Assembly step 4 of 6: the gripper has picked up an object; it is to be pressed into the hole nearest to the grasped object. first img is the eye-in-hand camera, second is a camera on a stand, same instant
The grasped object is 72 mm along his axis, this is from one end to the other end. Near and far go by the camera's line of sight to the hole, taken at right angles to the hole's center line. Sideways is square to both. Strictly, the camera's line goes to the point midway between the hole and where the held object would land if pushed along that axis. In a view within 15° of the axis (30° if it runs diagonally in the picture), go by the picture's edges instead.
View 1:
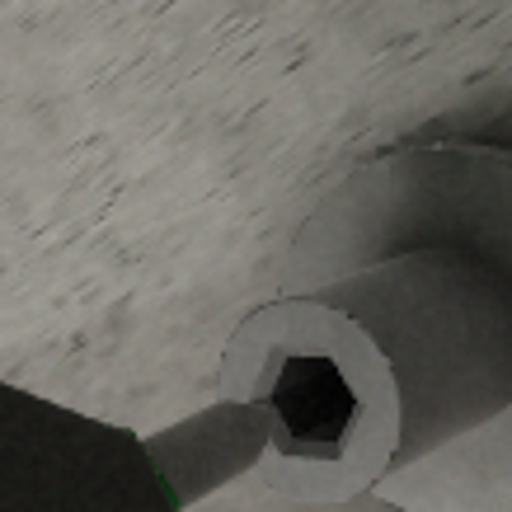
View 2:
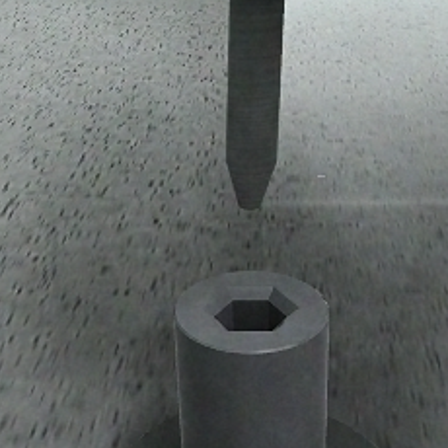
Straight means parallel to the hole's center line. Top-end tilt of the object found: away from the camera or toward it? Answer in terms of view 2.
The top end is tilted 4° away from the camera.
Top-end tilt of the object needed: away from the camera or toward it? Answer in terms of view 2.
The top end needs tilting 4° toward the camera.
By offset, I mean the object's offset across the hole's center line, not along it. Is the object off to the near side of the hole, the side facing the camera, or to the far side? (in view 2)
far
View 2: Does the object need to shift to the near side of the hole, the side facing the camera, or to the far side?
near
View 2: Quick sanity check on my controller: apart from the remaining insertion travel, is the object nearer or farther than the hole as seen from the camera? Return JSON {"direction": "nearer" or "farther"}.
{"direction": "farther"}
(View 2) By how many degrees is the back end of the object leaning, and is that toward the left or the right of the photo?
3°, toward the right.
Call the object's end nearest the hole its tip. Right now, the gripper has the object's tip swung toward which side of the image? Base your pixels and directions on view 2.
Left
